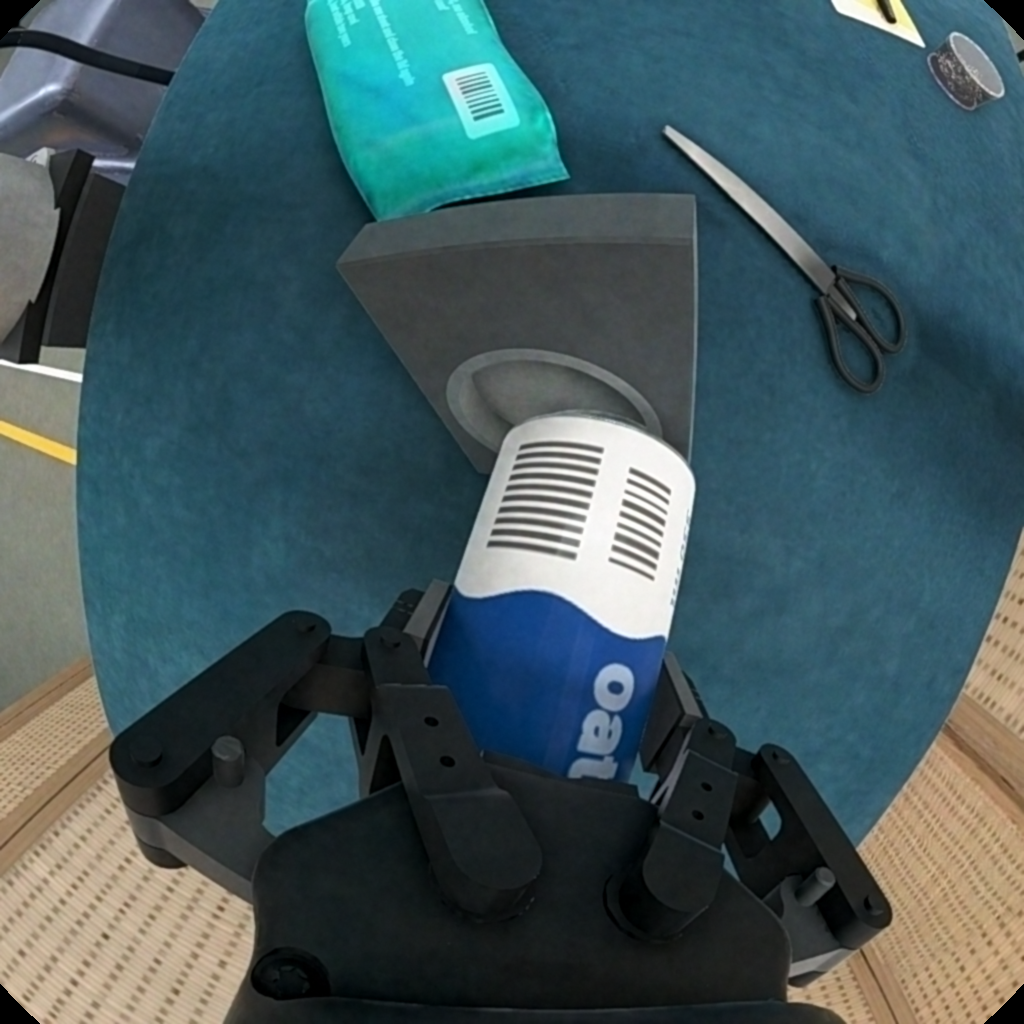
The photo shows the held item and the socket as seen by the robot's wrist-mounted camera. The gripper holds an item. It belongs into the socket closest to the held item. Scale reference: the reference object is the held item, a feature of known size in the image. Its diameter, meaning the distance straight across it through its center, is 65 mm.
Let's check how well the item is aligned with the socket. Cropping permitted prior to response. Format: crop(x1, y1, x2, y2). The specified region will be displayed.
crop(320, 320, 880, 880)
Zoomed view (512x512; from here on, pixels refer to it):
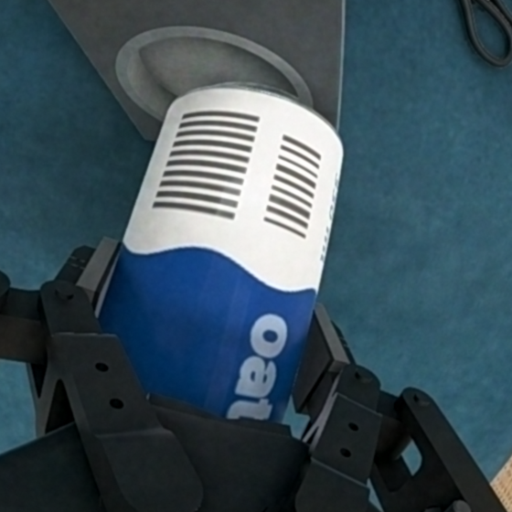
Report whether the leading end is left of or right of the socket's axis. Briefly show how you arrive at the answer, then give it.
Leading end at [258, 122], socket at [211, 95]
Gap along the axis ≈ 5.0 mm
Pushed straight in, it lands at [260, 110]
Its miss has a component of 51.3 px right
Scale that way ≈ 2.68 px/mm
Offset = 51.3 / 2.68 = 19.1 mm
=> Right
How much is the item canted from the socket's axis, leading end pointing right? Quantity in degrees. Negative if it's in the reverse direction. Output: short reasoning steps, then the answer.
Leading end at [258, 122]
50 mm back along its center line: [224, 251]
If it were straight, that would be at [225, 252]
The difference has a component of 1.8 px left
At about 3.02 px/mm, that's 1.8 / 3.02 = 0.6 mm
Its tail end leans asin(0.6 / 50) = 1° that way, so its leading end points right
=> 1
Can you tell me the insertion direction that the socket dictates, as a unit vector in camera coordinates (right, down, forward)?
[0.28, -0.90, 0.34]
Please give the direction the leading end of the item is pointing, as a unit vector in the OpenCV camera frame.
[0.29, -0.89, 0.34]
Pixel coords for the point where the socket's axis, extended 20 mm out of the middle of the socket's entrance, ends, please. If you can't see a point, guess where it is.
[198, 141]
